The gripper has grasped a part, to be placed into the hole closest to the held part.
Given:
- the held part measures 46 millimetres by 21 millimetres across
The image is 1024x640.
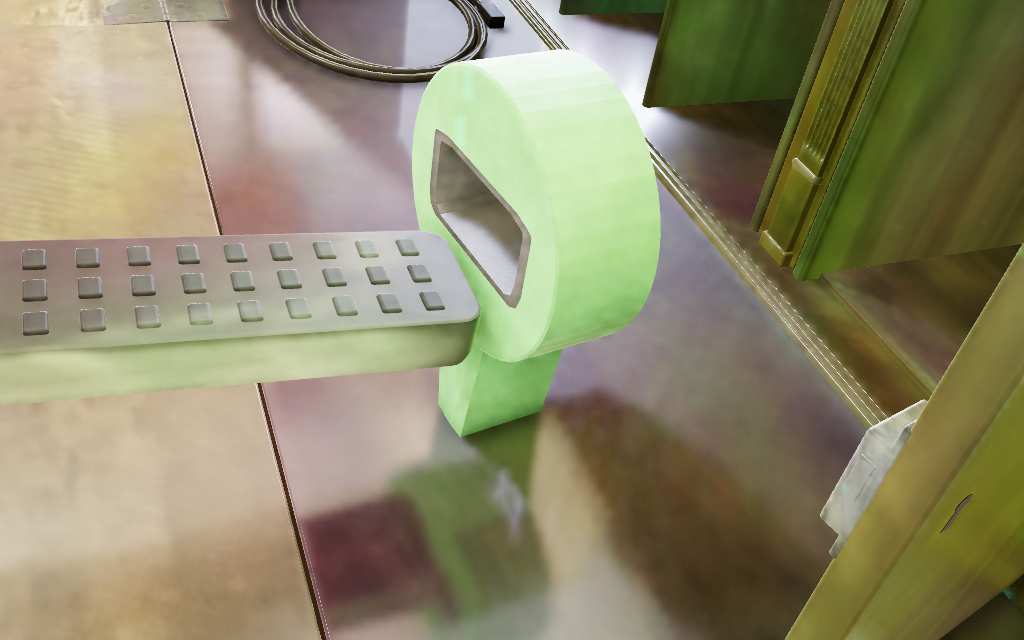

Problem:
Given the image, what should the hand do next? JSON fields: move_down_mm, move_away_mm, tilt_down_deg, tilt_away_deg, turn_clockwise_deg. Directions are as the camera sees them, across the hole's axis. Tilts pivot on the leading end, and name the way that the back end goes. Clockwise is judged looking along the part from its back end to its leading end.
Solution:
{"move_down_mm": -22.3, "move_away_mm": -14.1, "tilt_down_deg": 10, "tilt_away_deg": -3, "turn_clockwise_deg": -1}
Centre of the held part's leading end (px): (459, 295)
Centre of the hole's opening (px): (475, 216)
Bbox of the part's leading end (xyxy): [435, 234, 486, 359]
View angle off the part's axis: 69 degrees
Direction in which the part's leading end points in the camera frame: [0.91, -0.06, 0.41]
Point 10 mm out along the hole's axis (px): (445, 223)
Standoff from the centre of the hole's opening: 4.7 mm
